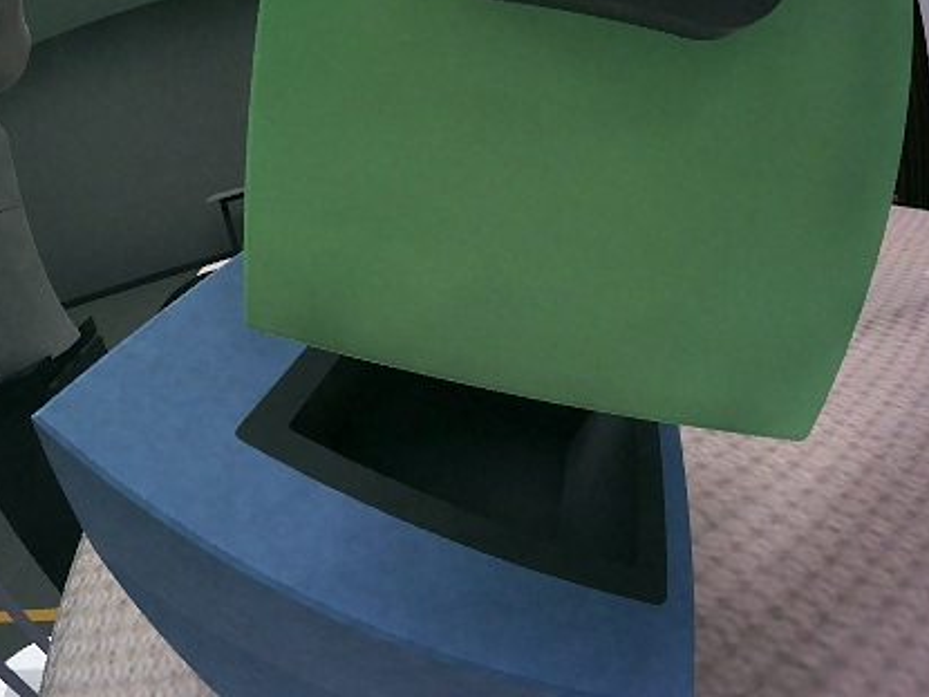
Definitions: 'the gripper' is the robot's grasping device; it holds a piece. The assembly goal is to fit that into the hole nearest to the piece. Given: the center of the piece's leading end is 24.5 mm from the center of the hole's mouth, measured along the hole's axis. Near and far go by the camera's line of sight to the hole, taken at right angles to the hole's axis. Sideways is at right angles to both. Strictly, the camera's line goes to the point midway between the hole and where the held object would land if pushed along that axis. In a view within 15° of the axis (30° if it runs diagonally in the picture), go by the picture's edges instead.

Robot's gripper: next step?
Tilt the piece's tail end 15° right and 7° toward the camera, pivoting on its leading end. Move the piece 1.3 mm right and 10.1 mm away from the camera. Then guide it straight in.
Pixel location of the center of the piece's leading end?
(544, 291)
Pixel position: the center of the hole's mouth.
(503, 387)
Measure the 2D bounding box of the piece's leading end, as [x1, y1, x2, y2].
[241, 217, 809, 447]
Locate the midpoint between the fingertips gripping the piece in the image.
(591, 19)
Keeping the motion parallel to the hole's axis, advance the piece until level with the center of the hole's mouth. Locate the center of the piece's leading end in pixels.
(475, 420)
